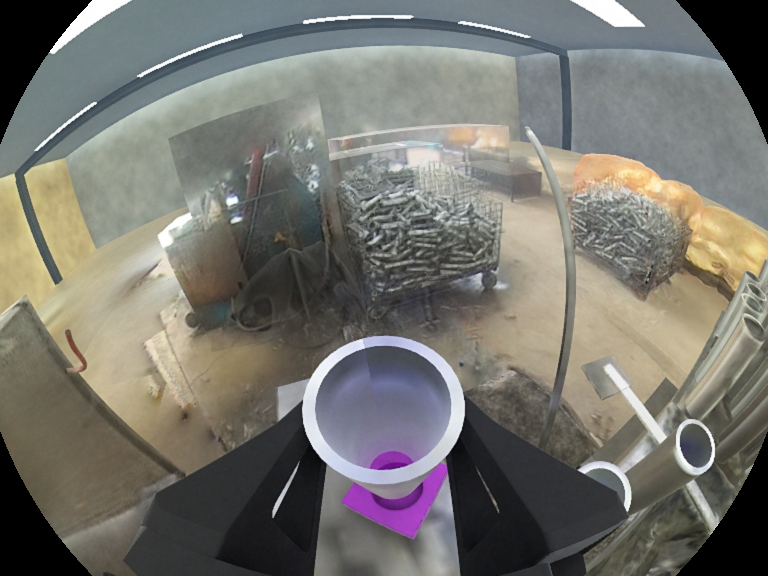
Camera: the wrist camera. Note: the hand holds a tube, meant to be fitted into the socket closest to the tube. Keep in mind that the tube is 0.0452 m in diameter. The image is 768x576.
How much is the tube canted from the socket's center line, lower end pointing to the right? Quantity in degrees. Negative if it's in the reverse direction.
-1
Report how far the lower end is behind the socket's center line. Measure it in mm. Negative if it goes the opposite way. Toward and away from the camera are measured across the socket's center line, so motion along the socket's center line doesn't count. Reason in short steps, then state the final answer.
Lower end at [392, 472], socket at [396, 485]
Gap along the axis ≈ 21.4 mm
Pushed straight in, it lands at [395, 480]
Its miss has a component of 5.7 px away from the viewer
Scale that way ≈ 1.04 px/mm
Offset = 5.7 / 1.04 = 5.5 mm
Answer: +5.5
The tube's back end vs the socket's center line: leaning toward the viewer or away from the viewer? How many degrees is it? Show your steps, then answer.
Lower end at [392, 472]
50 mm back along its center line: [391, 464]
If it were straight, that would be at [384, 449]
The difference has a component of 14.9 px toward the viewer
At about 1.35 px/mm, that's 14.9 / 1.35 = 11.0 mm
Its back end leans asin(11.0 / 50) = 13° that way, so its lower end points away from the viewer
Answer: toward, 13°
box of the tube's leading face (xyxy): [364, 447, 420, 499]
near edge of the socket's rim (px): [404, 509]
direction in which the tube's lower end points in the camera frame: [0.04, 0.70, 0.72]
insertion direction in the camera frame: [0.13, 0.82, 0.55]
